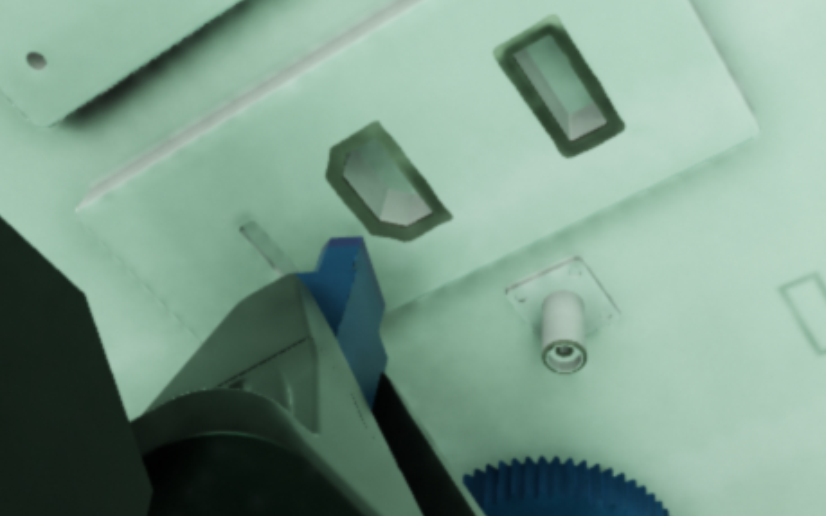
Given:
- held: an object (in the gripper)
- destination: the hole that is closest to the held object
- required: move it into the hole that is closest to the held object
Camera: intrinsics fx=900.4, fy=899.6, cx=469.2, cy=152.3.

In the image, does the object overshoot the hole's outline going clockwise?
Yes.
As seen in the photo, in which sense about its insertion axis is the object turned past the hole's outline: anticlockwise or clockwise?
clockwise
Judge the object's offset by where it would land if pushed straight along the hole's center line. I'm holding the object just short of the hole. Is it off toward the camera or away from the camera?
It's off away from the camera.
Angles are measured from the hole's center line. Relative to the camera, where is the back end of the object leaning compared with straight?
Away from the camera
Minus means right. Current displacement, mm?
0.6 mm
